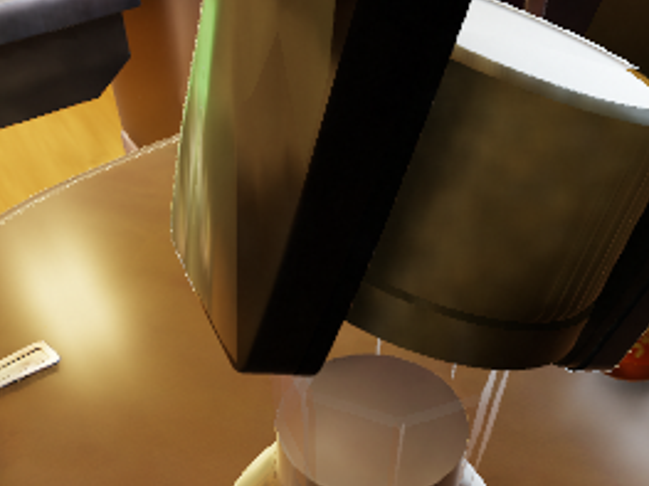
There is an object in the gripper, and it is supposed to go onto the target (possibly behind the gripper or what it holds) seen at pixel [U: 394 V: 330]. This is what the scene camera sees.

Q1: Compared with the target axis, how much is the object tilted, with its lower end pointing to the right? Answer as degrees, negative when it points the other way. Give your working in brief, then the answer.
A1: Lower end at (424, 270)
20 mm back along its center line: (511, 35)
If it were straight, that would be at (456, 40)
The difference has a component of 56.4 px to the right
At about 12.82 px/mm, that's 56.4 / 12.82 = 4.4 mm
Its upper end leans asin(4.4 / 20) = 13° that way, so its lower end points to the left
So: -13
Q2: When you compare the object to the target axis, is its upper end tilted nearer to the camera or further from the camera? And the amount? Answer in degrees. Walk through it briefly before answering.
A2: If it were straight, the object would be seen about 54° from end-on
It's seen about 68° from end-on
Its upper end leans 68 - 54 = 14° further from the camera, so its lower end points nearer to the camera
So: Further, 14°
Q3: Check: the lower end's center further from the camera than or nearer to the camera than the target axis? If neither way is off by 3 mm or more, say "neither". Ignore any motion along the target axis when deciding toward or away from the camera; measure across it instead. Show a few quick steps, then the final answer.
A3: Lower end at (424, 270), target at (394, 330)
Gap along the axis ≈ 8.3 mm
Pushed straight on, it lands at (415, 335)
Its miss has a component of 2.4 px nearer to the camera
Scale that way ≈ 6.15 px/mm
Offset = 2.4 / 6.15 = 0.4 mm
So: neither
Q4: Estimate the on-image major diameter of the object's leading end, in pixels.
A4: 334 px
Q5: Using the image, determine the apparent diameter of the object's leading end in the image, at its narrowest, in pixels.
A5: 138 px
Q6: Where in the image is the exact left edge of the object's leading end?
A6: (261, 214)
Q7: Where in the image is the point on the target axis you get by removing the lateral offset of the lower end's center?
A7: (401, 265)
